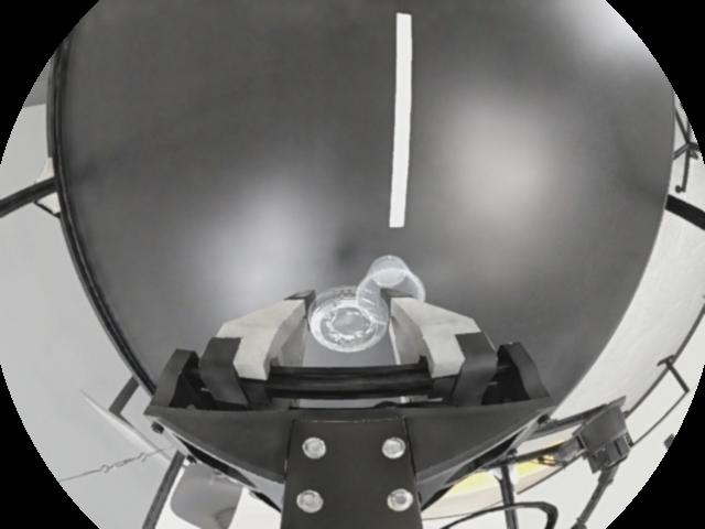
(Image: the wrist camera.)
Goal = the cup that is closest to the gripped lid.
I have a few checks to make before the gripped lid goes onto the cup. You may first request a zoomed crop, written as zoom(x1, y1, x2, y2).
zoom(230, 170, 480, 420)
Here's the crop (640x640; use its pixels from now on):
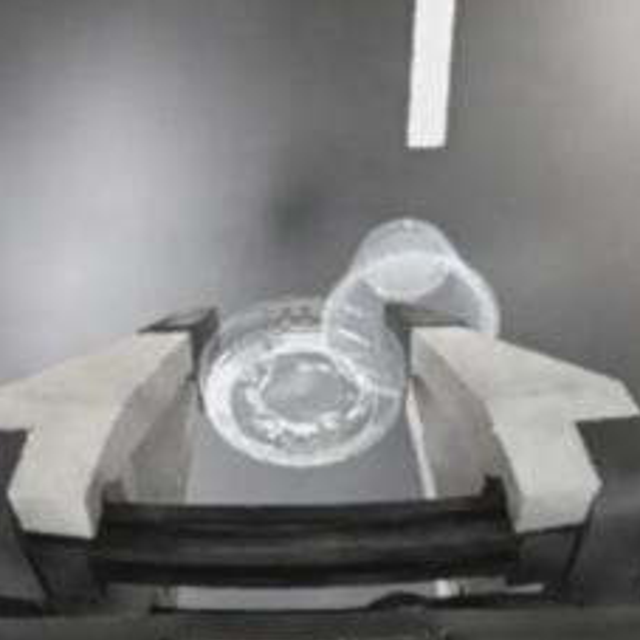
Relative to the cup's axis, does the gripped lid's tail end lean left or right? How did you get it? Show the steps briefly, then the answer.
Leading end at [302, 381]
10 mm back along its center line: [303, 412]
If it were straight, that would be at [298, 410]
The difference has a component of 5.2 px right
At about 4.66 px/mm, that's 5.2 / 4.66 = 1.1 mm
Its tail end leans asin(1.1 / 10) = 6° that way, so its leading end points left
Answer: Right
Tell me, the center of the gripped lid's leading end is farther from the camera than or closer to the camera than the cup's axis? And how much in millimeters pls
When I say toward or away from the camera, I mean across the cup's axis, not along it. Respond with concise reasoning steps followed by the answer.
Leading end at [302, 381], cup at [410, 331]
Gap along the axis ≈ 15.3 mm
Pushed straight on, it lands at [308, 341]
Its miss has a component of 14.2 px farther from the camera
Scale that way ≈ 3.33 px/mm
Offset = 14.2 / 3.33 = 4.3 mm
Answer: Farther, 4.3 mm
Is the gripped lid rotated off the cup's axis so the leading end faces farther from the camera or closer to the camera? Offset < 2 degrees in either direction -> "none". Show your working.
If it were straight, the gripped lid would be seen about 40° from end-on
It's seen about 43° from end-on
Its tail end leans 43 - 40 = 3° farther from the camera, so its leading end points closer to the camera
Answer: Closer
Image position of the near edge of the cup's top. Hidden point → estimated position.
[417, 251]
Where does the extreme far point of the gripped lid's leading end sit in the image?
[303, 449]
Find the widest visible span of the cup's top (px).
180 px
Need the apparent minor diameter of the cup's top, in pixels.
147 px
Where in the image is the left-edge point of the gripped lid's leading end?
[198, 382]
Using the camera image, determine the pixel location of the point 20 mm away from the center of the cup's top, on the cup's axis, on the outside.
[414, 385]
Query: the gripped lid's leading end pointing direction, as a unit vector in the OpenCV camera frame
[-0.02, -0.51, 0.86]
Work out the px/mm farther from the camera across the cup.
3.4
